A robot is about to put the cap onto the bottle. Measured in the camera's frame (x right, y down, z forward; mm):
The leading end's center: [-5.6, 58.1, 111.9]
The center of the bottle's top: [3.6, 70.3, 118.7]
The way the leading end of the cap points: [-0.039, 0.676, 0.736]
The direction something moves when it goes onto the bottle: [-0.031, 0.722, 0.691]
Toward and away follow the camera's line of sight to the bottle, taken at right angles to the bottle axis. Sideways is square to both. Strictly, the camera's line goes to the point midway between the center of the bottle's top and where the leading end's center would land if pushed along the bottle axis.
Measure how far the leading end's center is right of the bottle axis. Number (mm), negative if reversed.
-10
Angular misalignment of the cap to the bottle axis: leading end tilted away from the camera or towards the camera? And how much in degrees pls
Away, 4°
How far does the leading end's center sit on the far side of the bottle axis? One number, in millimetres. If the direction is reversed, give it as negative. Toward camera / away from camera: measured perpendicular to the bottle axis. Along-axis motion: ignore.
3
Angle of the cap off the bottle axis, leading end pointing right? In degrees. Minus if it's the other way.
-1
